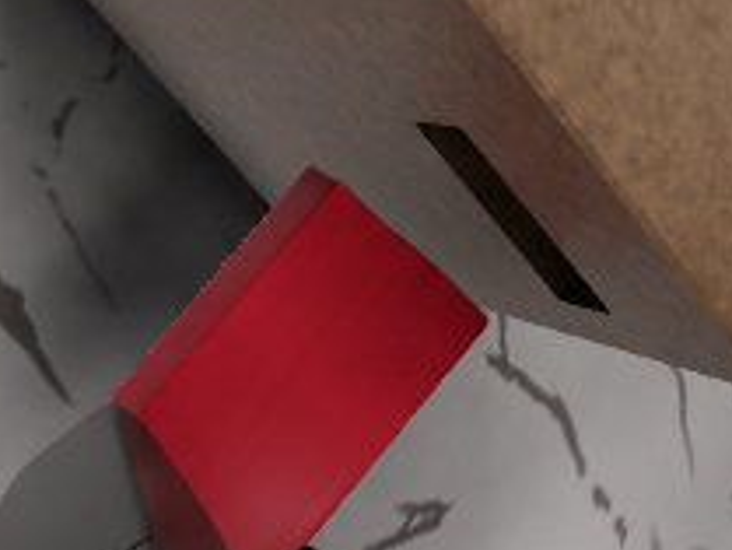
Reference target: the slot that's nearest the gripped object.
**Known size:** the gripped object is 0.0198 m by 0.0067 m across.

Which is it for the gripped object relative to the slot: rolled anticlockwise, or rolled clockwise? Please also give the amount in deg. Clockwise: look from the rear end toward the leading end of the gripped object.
4.2 deg clockwise
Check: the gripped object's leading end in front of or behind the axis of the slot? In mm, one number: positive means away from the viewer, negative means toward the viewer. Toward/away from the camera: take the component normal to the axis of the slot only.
4.7
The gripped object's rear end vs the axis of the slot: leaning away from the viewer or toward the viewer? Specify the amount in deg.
9.8 deg away
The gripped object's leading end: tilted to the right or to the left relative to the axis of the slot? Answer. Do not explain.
Left
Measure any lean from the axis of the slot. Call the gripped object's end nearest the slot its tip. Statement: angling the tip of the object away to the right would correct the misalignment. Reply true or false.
true
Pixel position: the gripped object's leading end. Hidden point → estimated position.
(403, 240)
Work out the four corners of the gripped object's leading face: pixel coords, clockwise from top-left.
(309, 159), (340, 178), (496, 319), (461, 297)
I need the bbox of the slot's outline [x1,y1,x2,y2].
[411, 120, 613, 315]
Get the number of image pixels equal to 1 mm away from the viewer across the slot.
3.6
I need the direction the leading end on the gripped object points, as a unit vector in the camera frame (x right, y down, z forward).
[0.63, -0.76, 0.12]
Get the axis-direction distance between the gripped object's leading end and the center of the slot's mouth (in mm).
6.5
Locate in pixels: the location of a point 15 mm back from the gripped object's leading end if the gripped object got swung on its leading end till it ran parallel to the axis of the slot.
(280, 371)
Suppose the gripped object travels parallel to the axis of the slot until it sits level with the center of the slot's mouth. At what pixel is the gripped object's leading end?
(454, 186)
